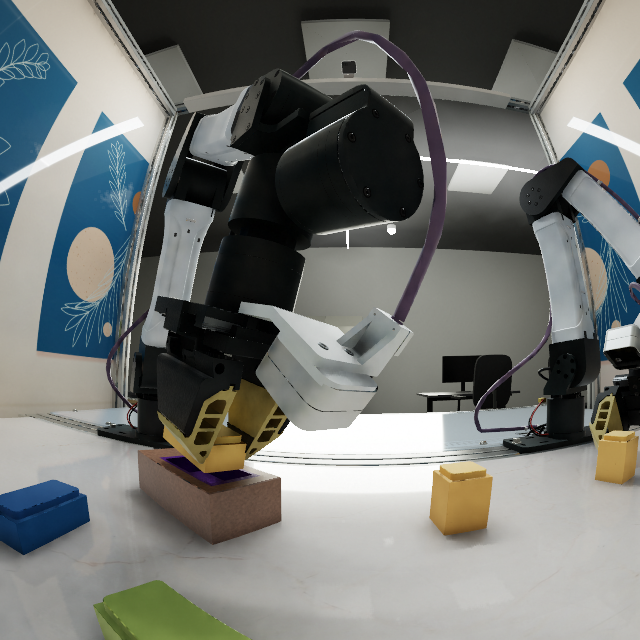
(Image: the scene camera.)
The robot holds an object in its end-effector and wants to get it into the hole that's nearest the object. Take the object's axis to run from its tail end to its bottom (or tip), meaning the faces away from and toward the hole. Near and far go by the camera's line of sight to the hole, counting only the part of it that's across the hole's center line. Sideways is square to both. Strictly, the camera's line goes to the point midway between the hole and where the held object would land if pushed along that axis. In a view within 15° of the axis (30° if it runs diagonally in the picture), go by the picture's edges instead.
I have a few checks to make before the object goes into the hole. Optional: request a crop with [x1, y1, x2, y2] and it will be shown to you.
[110, 380, 300, 570]
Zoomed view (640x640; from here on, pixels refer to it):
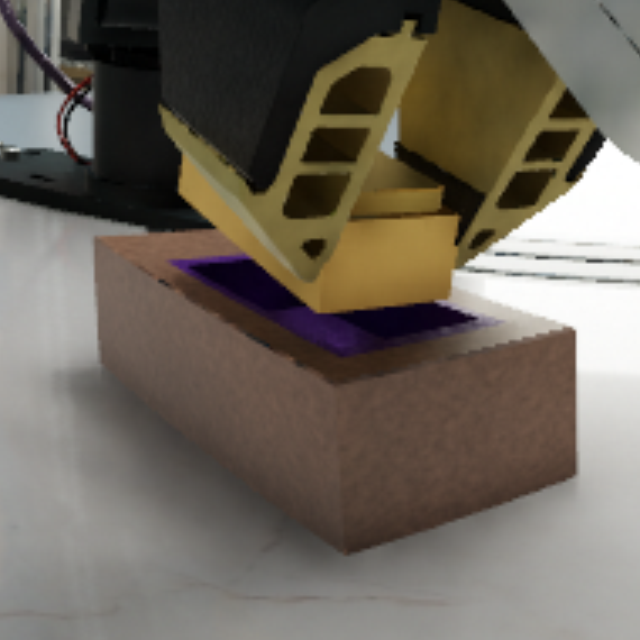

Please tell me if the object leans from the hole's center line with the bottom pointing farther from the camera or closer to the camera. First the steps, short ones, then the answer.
If it were straight, the object would be seen about 76° from end-on
It's seen about 69° from end-on
Its tail end leans 76 - 69 = 7° closer to the camera, so its bottom points farther from the camera
Final answer: farther

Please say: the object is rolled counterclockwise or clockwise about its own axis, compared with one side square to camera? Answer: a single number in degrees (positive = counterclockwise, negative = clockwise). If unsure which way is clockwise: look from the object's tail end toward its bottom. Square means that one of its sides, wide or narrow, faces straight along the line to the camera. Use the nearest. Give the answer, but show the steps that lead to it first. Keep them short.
Across its bottom, its midline runs from (239,248) to (363,242)
Square to the camera, that would run from (231,231) to (376,258)
So it's rolled about 33° counterclockwise
Final answer: 33

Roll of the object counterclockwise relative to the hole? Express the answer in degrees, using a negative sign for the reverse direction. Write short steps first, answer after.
Across its bottom, its midline runs from (239,248) to (363,242)
Matched to the hole, that would run from (239,248) to (363,242)
So it's rolled about 0°
Final answer: 0

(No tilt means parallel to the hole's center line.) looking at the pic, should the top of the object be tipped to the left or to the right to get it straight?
left

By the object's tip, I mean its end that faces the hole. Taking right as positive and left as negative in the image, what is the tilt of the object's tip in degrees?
-8°

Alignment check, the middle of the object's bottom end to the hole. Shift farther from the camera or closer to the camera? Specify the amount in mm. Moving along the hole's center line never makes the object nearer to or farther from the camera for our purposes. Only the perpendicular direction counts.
Unclear from this view: somewhere between 2.0 mm farther and 14.0 mm farther. A closer look or another angle would help.
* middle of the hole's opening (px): (322,293)
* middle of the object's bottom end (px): (303,245)
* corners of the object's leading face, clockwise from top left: (177,192), (293,192), (450,299), (317,314)
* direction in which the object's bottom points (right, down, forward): [-0.19, 0.98, -0.11]

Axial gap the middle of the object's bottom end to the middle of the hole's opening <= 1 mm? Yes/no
no
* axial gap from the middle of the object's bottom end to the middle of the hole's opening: 12.2 mm
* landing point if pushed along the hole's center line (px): (305,299)
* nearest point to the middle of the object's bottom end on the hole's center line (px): (321,241)
